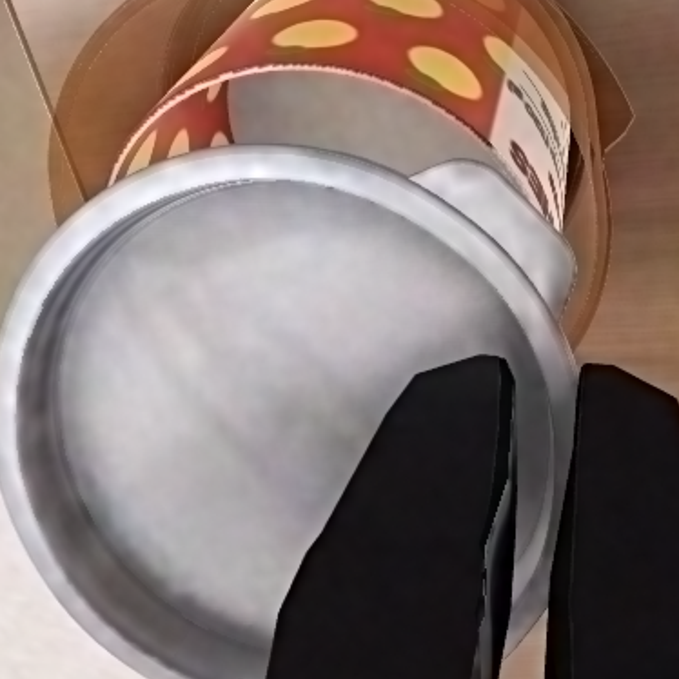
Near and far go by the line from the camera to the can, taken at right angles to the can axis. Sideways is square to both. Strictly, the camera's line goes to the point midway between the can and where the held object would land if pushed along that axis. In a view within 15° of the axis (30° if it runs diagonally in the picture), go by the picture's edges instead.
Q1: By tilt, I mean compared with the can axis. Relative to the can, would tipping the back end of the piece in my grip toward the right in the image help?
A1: Yes

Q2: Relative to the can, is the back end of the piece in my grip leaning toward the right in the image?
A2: No

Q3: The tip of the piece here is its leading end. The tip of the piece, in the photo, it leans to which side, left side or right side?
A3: right

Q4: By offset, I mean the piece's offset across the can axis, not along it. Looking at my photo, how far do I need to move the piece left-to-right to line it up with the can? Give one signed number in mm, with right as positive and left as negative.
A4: -4 mm

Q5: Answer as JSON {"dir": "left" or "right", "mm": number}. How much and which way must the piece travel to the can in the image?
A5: {"dir": "left", "mm": 4}

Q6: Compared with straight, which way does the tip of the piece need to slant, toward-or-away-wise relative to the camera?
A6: Toward the camera

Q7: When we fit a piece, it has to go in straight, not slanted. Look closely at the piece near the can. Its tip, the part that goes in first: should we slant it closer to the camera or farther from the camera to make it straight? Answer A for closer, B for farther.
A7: A

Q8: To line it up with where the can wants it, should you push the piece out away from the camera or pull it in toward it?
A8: Pull in

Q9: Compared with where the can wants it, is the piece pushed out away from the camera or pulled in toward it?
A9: Pushed out
